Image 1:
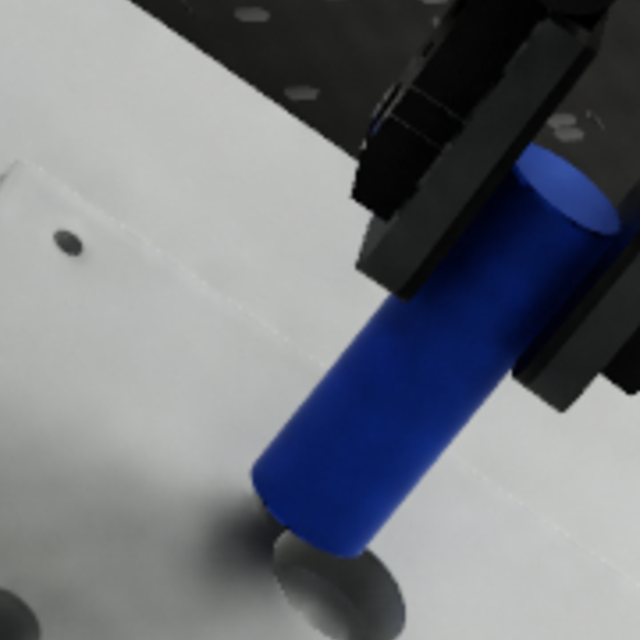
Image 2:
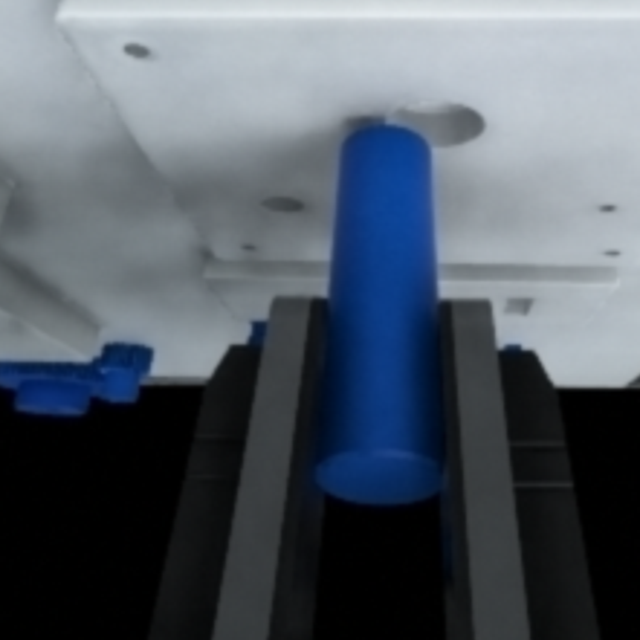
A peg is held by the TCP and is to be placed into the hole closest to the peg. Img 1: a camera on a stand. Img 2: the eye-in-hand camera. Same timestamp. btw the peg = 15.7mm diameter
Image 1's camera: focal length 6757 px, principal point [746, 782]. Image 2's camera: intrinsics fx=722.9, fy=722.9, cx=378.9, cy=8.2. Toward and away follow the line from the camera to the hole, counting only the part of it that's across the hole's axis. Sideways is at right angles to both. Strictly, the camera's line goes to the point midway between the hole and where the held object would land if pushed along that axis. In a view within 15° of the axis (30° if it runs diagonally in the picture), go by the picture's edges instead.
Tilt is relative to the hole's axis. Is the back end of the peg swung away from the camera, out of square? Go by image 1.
Yes
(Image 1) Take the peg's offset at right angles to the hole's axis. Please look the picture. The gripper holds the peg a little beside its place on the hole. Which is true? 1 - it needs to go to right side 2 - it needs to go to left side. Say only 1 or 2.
1
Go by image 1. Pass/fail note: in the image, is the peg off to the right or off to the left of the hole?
Off to the left
